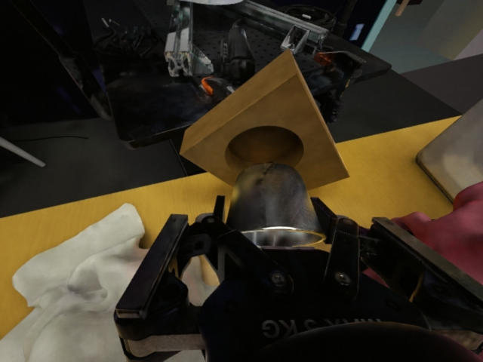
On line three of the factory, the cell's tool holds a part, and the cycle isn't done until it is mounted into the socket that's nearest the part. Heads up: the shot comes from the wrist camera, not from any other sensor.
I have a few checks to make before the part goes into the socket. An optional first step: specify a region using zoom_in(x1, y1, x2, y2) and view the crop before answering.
zoom_in(160, 50, 380, 270)
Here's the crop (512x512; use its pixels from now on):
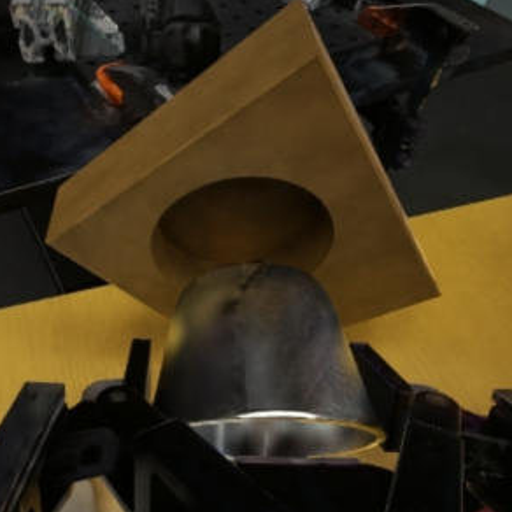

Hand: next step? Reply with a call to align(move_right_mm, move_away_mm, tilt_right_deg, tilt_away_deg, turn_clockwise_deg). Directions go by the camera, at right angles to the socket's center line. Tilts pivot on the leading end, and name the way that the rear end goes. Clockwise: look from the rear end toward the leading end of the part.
align(-1.7, -19.3, 2, -6, 0)
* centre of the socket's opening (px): [240, 249]
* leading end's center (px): [250, 299]
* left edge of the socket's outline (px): [153, 260]
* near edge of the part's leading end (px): [246, 260]
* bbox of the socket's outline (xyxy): [150, 176, 333, 300]
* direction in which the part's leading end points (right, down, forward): [0.01, -0.89, 0.46]
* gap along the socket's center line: 10.1 mm
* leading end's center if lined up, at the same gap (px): [242, 270]
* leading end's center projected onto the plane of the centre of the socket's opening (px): [248, 279]
